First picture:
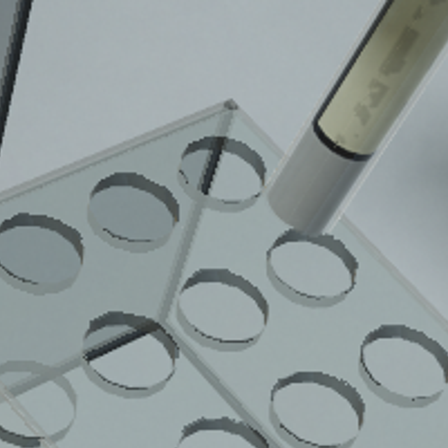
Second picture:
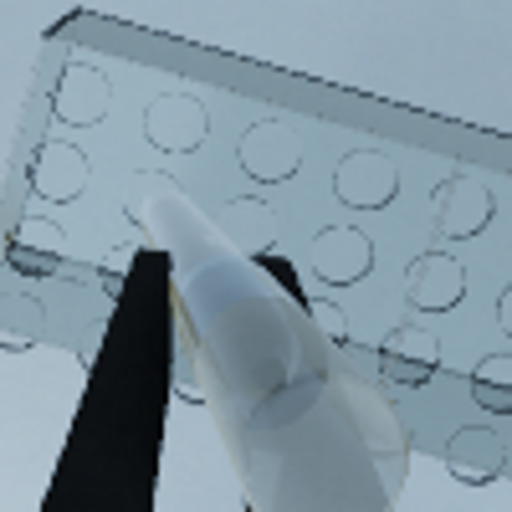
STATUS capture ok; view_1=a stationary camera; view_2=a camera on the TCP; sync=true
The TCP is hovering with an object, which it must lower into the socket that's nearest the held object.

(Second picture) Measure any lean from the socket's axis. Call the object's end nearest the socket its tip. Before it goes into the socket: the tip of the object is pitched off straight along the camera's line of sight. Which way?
Away from the lens
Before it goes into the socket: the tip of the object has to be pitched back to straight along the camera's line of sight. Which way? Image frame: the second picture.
Toward the lens
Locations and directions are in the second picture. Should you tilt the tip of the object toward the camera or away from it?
toward
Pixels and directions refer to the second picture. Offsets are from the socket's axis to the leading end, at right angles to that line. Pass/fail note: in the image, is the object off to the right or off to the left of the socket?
Off to the right
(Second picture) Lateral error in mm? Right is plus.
3.3 mm
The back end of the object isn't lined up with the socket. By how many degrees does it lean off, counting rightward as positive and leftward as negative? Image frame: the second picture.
+5°
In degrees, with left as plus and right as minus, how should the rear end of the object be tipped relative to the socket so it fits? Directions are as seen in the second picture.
+5°
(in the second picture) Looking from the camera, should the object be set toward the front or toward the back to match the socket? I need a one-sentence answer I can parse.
It should be set toward the back.
